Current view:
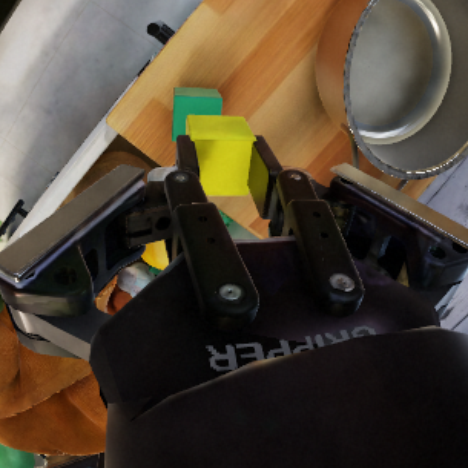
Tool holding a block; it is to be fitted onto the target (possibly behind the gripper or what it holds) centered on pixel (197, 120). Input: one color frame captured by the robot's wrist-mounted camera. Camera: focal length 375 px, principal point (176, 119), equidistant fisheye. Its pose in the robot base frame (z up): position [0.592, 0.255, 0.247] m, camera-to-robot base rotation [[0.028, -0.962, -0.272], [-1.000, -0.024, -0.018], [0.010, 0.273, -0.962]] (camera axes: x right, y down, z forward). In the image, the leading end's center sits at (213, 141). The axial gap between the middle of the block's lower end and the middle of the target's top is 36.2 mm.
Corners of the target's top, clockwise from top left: (174, 95), (222, 98), (218, 144), (171, 141)
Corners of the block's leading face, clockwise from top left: (186, 113), (244, 115), (237, 166), (183, 165)
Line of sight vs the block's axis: 26 degrees
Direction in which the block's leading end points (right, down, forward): [-0.04, -0.36, 0.93]
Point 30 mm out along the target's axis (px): (200, 136)
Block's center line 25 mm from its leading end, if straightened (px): (218, 159)
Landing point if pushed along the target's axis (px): (207, 121)
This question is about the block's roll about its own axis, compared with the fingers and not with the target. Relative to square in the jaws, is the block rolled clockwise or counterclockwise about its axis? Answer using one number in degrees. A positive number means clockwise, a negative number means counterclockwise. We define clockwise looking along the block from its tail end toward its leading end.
1
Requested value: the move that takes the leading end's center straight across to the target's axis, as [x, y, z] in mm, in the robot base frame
[0.8, 6.1, 0.0]
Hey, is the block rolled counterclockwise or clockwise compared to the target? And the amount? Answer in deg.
0 degrees
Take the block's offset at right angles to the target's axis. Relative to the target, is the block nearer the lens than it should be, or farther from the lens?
Farther
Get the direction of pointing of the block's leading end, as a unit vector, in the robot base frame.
[0.10, 0.03, -0.99]
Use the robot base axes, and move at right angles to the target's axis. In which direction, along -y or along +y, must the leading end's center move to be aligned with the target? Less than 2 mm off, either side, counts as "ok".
+y
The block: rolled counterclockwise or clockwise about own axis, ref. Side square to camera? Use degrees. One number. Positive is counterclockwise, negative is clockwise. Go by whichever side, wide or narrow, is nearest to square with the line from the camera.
-20
